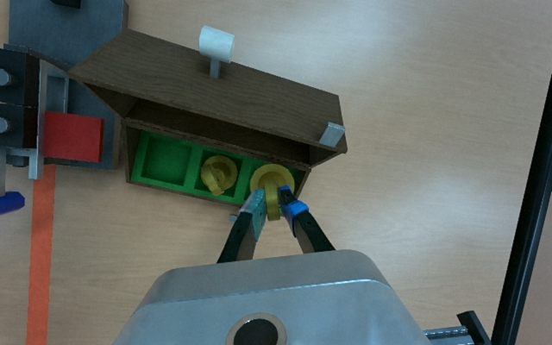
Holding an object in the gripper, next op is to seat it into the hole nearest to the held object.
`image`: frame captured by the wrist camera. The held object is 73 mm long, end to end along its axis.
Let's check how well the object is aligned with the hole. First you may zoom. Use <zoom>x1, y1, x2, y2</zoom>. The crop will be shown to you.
<zoom>220, 130, 330, 240</zoom>
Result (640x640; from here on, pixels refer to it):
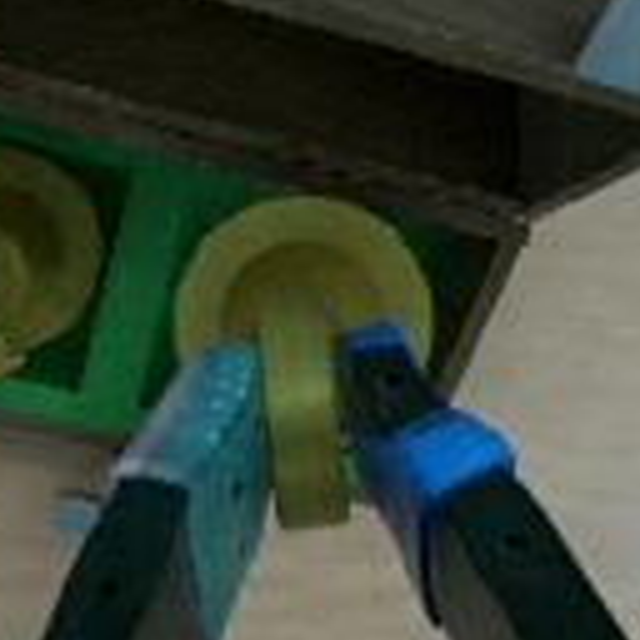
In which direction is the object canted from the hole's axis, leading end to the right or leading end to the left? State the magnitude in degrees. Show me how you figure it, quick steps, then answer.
Leading end at (302, 317)
50 mm back along its center line: (302, 387)
If it were straight, that would be at (352, 382)
The difference has a component of 49.7 px to the left
At about 8.12 px/mm, that's 49.7 / 8.12 = 6.1 mm
Its back end leans asin(6.1 / 50) = 7° that way, so its leading end points to the right
=> 7° right
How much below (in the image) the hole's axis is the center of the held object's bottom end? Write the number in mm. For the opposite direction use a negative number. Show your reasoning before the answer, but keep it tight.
Leading end at (302, 317), hole at (273, 322)
Gap along the axis ≈ 45.2 mm
Pushed straight in, it lands at (274, 279)
Its miss has a component of 42.9 px toward the top of the picture
Scale that way ≈ 5.21 px/mm
Offset = 42.9 / 5.21 = 8.2 mm
=> -8.2
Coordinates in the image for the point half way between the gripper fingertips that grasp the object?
(296, 347)
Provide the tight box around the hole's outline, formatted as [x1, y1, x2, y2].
[134, 184, 409, 456]
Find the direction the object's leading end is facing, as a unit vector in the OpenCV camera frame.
[-0.02, -0.12, 0.99]
